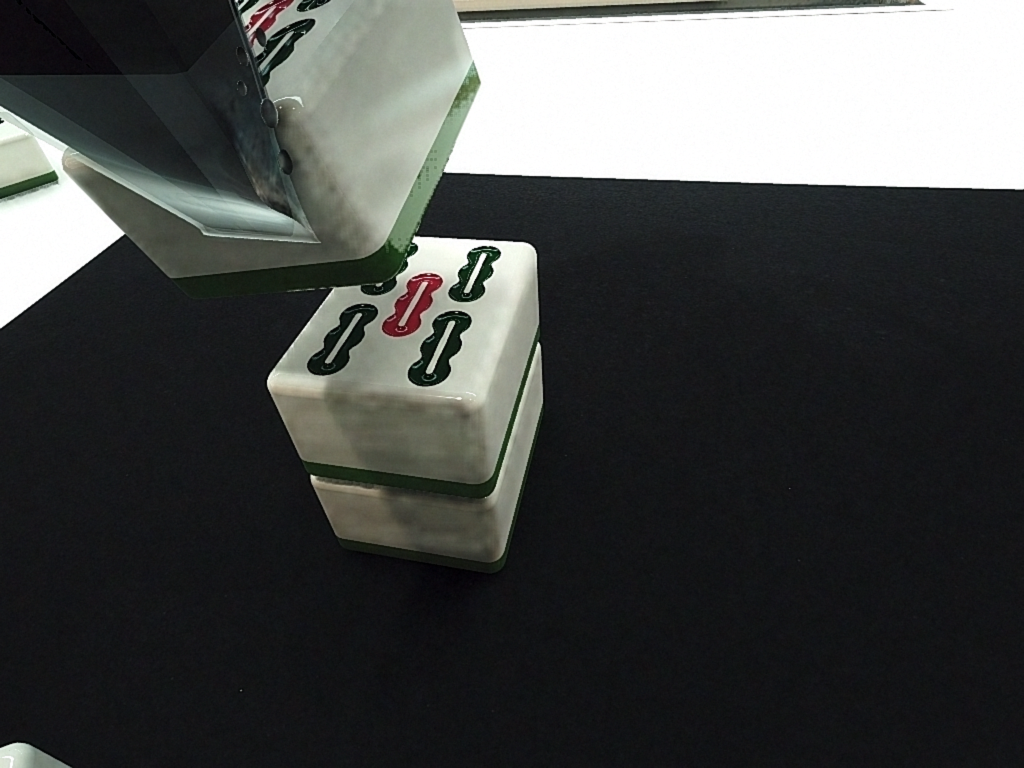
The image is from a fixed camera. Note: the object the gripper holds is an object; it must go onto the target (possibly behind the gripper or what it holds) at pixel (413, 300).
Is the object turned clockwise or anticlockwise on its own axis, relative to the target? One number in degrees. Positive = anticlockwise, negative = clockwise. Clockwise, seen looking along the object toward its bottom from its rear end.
-1

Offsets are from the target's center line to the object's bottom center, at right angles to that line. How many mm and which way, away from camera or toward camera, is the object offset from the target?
3 mm away from the camera.

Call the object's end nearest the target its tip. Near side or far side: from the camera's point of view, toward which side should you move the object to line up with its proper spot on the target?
Near side

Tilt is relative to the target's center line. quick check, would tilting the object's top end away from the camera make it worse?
no

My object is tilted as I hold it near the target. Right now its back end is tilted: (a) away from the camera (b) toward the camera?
b

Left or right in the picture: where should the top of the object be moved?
Right
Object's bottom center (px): (346, 185)
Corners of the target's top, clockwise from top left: (374, 229), (538, 240), (472, 405), (255, 377)
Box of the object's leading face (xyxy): [184, 81, 487, 304]
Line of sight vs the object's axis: 64°
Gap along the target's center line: 20 mm
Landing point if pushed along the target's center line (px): (376, 298)
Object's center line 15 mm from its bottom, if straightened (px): (317, 72)
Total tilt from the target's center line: 16°
